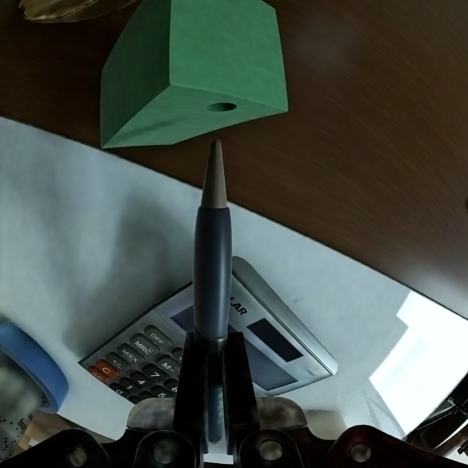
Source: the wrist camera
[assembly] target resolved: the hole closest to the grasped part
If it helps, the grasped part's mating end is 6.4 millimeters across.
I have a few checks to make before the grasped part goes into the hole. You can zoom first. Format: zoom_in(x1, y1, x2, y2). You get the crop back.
zoom_in(100, 50, 320, 270)
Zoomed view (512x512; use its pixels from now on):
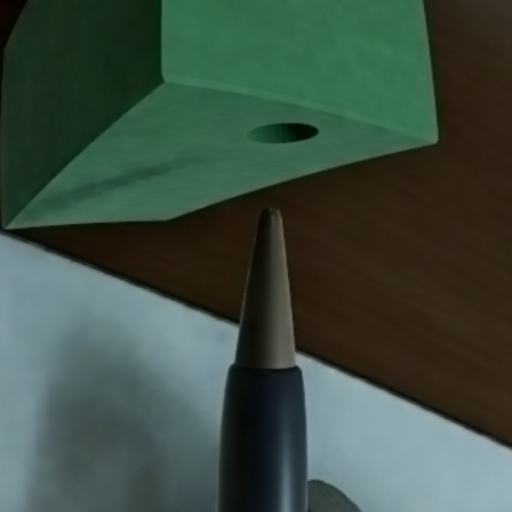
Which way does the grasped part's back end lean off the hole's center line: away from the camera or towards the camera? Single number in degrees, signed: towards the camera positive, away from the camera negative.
-1
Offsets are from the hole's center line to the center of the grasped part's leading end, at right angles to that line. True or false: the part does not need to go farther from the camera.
True
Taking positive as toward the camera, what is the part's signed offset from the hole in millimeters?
-3 mm
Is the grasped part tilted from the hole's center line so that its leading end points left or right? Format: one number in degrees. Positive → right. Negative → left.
7
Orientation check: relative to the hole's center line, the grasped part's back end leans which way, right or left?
left
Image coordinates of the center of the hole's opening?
(282, 133)
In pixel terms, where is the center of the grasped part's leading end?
(270, 207)
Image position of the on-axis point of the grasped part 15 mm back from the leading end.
(263, 349)
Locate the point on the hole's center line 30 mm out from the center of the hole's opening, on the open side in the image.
(300, 425)
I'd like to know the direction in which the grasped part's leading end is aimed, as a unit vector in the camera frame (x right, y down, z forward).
[0.06, -0.96, -0.26]
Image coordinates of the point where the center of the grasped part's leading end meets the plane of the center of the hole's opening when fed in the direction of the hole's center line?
(267, 141)
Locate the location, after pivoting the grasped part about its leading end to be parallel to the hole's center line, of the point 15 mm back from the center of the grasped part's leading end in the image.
(279, 349)
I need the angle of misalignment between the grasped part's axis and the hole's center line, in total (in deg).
7
